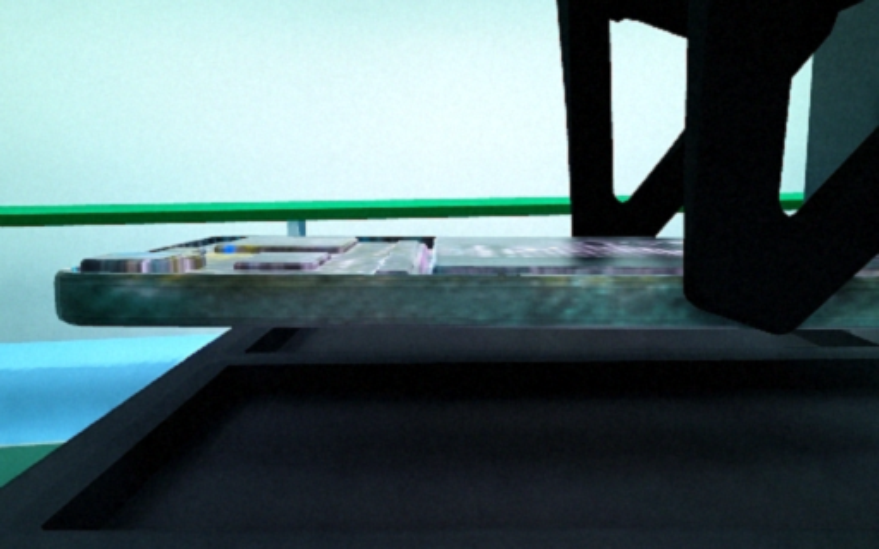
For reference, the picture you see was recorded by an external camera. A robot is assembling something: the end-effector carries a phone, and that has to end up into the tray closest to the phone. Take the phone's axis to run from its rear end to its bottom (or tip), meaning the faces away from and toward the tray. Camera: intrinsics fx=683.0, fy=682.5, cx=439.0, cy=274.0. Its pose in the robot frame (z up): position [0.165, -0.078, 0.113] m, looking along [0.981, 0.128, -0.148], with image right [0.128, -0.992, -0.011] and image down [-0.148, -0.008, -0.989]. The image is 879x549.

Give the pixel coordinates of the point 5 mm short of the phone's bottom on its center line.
[583, 263]

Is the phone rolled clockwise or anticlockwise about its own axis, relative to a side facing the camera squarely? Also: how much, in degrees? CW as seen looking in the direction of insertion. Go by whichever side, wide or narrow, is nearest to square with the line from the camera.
12° anticlockwise

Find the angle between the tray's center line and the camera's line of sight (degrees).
70

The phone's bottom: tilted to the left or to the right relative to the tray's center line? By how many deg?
1° left

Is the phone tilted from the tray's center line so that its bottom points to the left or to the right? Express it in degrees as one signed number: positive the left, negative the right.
1

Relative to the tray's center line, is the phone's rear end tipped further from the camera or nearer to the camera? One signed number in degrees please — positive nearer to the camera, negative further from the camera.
-1

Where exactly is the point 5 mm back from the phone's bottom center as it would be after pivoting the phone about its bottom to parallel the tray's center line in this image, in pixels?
[583, 263]

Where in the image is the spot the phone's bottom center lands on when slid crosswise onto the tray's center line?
[612, 288]

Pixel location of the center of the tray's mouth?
[608, 422]

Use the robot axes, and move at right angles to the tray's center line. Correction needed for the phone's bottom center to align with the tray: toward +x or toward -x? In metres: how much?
0.001 m +x

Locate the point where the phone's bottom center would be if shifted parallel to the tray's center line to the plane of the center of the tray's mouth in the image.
[580, 423]

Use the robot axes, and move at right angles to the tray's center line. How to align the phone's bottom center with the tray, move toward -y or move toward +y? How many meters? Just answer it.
0.006 m -y

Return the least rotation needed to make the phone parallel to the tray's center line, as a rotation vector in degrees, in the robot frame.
[-1, -1, 0]

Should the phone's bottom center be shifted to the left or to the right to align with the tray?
Right

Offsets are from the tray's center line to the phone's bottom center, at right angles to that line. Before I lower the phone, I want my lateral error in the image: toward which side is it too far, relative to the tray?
The left.

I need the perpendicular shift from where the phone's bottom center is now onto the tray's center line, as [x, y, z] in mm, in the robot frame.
[1.1, -5.6, 0.0]

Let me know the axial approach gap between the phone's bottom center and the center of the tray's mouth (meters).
0.027

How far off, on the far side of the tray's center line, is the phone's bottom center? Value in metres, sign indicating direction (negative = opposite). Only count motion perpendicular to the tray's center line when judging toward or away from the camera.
-0.002

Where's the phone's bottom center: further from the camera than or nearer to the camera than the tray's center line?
Nearer

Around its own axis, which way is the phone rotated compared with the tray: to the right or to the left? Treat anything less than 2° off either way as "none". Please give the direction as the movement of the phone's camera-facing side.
none

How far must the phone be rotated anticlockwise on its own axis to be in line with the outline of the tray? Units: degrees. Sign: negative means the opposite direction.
-1

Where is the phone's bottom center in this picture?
[583, 289]
